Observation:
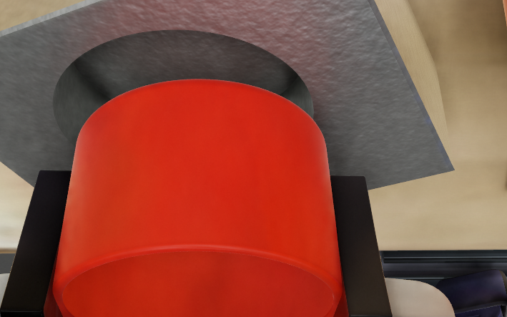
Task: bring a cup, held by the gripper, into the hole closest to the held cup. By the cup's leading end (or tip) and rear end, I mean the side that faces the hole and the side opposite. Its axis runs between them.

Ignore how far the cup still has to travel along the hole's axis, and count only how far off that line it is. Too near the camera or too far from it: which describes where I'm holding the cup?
Too far from it.
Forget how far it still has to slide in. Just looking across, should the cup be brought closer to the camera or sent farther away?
closer
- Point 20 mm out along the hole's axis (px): (179, 202)
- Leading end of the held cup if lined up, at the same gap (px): (183, 131)
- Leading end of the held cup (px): (202, 145)
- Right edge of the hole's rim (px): (312, 123)
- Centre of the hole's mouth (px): (184, 117)
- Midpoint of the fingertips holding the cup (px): (204, 197)
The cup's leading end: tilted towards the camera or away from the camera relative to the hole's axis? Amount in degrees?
Towards, 2.6°
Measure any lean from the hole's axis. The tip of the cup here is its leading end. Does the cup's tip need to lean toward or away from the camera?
It needs to lean away from the camera.
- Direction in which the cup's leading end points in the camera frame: [-0.01, -0.83, 0.55]
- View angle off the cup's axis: 58.3°
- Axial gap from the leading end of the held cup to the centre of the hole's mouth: 3.6 mm
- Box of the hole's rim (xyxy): [53, 29, 312, 185]
